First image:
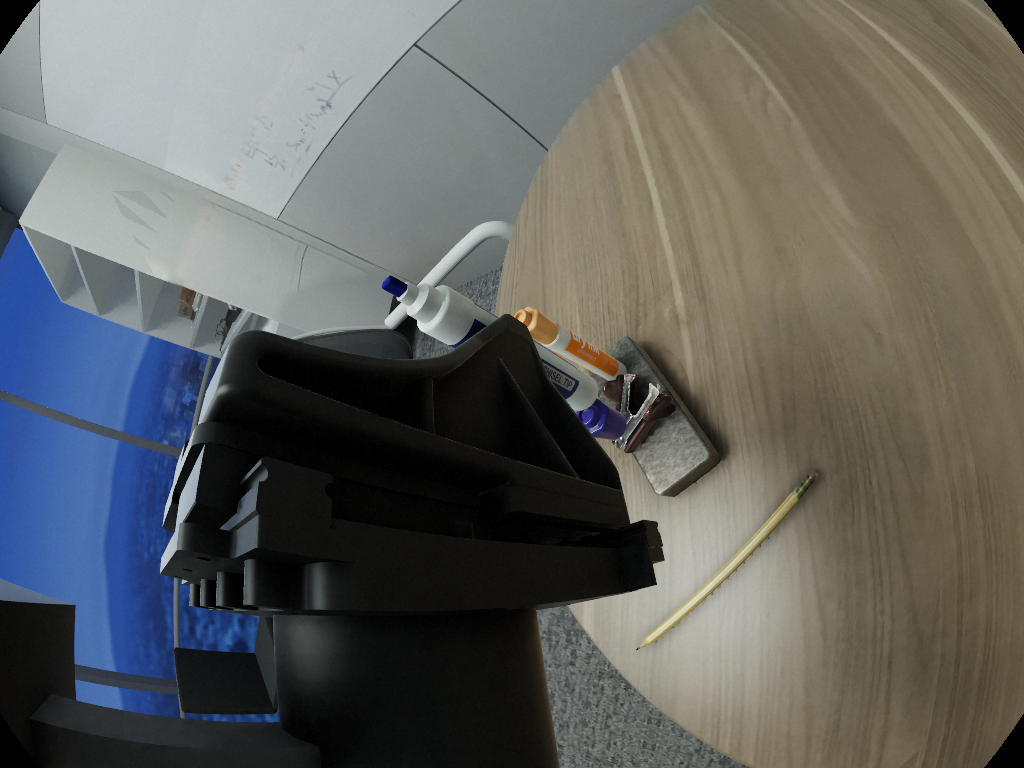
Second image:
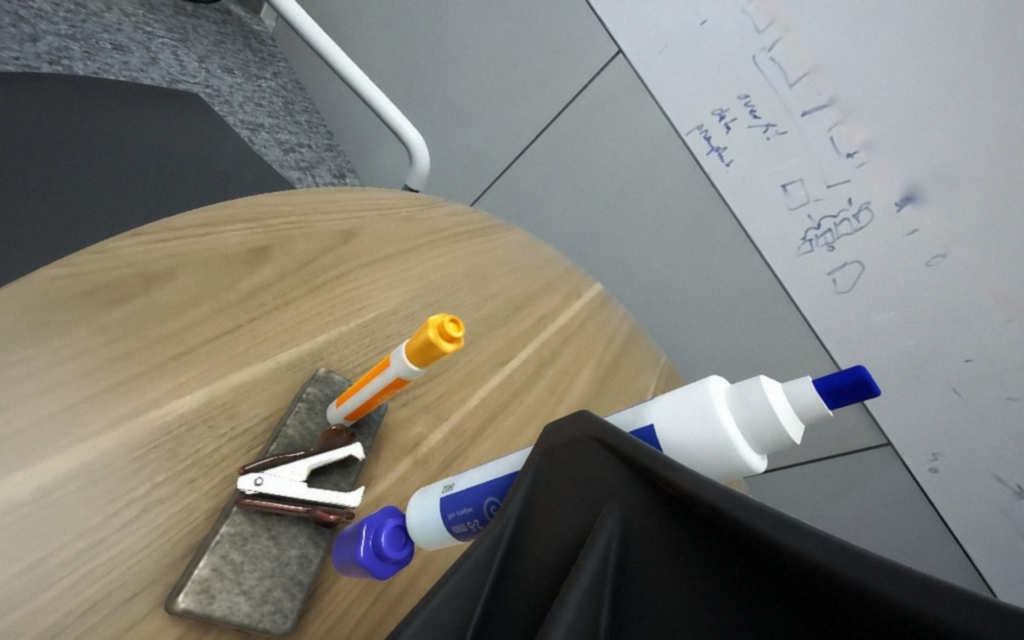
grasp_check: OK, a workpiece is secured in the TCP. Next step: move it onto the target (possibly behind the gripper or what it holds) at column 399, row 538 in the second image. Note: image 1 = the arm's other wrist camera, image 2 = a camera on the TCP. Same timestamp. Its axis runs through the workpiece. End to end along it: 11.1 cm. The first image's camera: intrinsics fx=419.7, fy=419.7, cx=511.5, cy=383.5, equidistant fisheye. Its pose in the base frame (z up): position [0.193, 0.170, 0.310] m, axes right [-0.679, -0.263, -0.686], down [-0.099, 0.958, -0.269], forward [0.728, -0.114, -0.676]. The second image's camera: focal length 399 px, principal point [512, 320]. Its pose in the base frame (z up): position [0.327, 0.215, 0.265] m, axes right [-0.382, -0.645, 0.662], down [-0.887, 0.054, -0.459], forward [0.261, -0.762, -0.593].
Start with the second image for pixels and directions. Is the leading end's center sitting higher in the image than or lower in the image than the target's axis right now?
Higher

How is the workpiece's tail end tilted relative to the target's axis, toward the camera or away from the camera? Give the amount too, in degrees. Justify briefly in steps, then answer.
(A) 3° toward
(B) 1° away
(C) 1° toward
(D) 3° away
If it were straight, the workpiece would be seen about 33° from end-on
It's seen about 36° from end-on
Its tail end leans 36 - 33 = 3° away from the camera, so its leading end points toward the camera
Answer: D

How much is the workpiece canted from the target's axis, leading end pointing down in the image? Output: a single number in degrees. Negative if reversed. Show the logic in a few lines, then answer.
Leading end at [430, 517]
50 mm back along its center line: [558, 477]
If it were straight, that would be at [549, 480]
The difference has a component of 1.0 px up in the image
At about 4.71 px/mm, that's 1.0 / 4.71 = 0.2 mm
Its tail end leans asin(0.2 / 50) = 0° that way
Answer: 0

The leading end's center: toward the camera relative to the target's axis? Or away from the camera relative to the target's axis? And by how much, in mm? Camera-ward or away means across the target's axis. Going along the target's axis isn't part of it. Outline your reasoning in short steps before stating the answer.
The second image: leading end at [430, 517], target at [399, 538]
The first image: leading end at [582, 393], target at [584, 414]
Let g be the gap along the axis, d the offset away from the second image's camera, and s the offset downward in the second image
s ≈ -3.0 mm
In the second image it looks 9.6 mm out along the axis: 0.48 g + 0.88 d + 0.02 s = 9.6
In the first image it looks 4.3 mm out along the axis: 0.6 g - 0.03 d - 0.8 s = 4.3
Solving: g = 3.6 mm, d = 9.0 mm
Answer: Away, 9.0 mm
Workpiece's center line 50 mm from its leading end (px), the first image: [514, 353]
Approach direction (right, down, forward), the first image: [0.69, 0.27, 0.68]
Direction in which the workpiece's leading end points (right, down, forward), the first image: [0.66, 0.33, 0.67]
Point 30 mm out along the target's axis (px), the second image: [460, 521]
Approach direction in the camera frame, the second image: [-0.66, 0.46, 0.59]
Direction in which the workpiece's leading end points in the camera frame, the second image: [-0.71, 0.45, 0.54]
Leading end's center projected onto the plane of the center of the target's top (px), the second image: [424, 519]
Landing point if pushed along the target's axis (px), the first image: [586, 395]
